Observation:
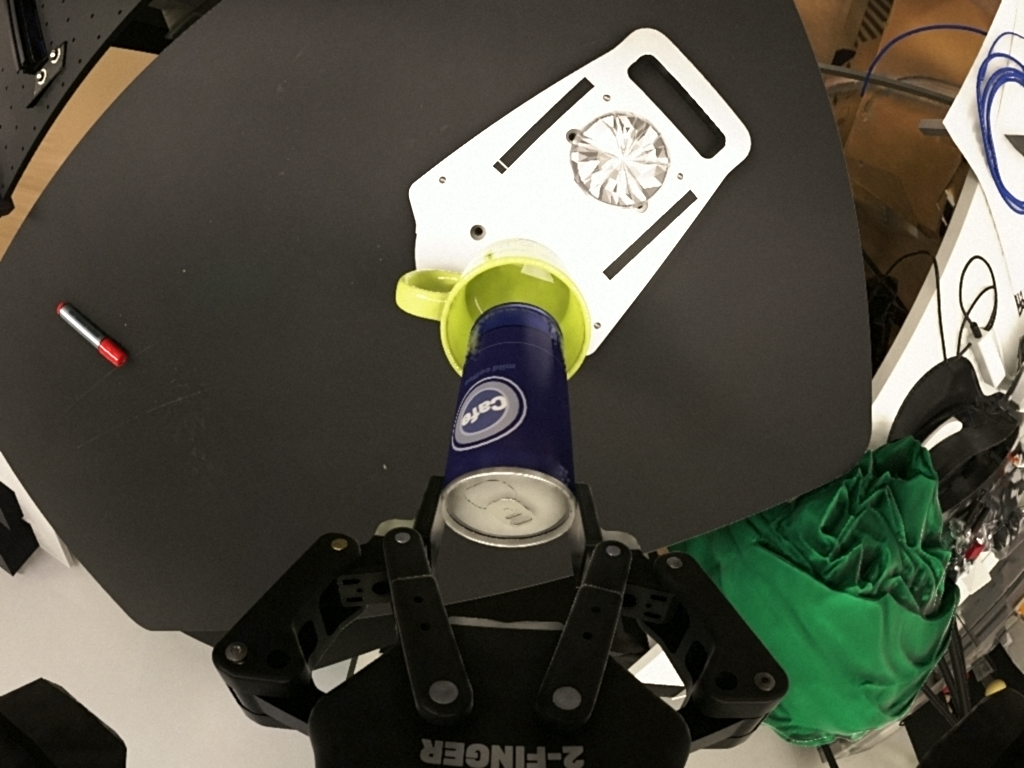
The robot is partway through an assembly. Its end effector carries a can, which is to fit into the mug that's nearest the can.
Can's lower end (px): (516,341)
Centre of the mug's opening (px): (515,332)
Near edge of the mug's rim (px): (518,262)
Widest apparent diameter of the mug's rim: 140 px
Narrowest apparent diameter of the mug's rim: 131 px
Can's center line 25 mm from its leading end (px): (514,371)
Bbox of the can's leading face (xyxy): [469, 301, 563, 377]
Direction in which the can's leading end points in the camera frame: [0.04, -0.66, 0.75]
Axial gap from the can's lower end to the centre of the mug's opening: 14 mm
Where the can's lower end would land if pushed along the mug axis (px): (516,332)
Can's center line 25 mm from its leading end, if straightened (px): (515,359)

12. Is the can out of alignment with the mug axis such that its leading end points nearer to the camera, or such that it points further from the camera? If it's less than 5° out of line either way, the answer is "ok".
Nearer

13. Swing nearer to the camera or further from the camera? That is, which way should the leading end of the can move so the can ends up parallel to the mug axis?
Further

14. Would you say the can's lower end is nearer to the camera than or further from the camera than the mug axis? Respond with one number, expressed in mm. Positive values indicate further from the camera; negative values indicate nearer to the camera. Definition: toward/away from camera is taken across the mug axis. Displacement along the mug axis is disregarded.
0

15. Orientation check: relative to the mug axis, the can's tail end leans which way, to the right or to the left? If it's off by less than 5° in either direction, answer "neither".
neither
